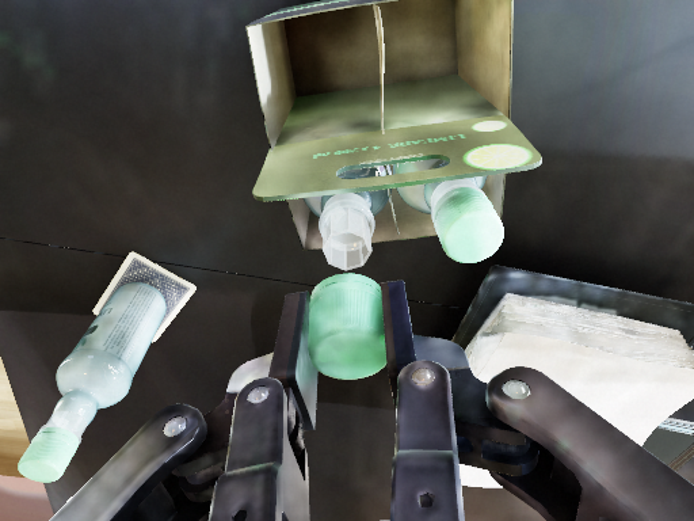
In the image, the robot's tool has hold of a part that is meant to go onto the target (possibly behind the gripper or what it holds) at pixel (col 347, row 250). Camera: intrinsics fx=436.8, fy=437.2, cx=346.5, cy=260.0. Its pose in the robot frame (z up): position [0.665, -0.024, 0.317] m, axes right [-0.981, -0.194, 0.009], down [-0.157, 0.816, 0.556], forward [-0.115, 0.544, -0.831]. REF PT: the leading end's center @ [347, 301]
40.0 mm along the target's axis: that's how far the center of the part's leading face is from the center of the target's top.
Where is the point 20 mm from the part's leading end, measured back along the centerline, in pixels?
[349, 349]
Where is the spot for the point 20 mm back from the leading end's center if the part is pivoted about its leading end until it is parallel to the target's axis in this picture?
[348, 344]
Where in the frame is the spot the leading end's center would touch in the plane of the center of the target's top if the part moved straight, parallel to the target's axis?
[346, 238]
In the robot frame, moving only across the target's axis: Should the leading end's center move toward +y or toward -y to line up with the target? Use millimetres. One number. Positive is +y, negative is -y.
5
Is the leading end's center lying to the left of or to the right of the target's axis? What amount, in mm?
0 mm
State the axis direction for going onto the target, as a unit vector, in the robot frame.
[0.00, 0.00, -1.00]
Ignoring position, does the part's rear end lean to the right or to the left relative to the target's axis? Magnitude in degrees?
Right, 1 degree
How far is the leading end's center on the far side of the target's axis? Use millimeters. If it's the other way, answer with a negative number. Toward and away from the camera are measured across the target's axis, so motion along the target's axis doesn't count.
-6
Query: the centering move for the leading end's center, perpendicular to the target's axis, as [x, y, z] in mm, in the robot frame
[-1.3, 5.4, 0.0]
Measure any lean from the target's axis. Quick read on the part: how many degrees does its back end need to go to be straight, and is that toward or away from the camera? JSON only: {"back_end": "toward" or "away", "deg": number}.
{"back_end": "toward", "deg": 6}
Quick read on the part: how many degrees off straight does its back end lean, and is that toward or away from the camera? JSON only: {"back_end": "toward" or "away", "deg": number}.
{"back_end": "away", "deg": 6}
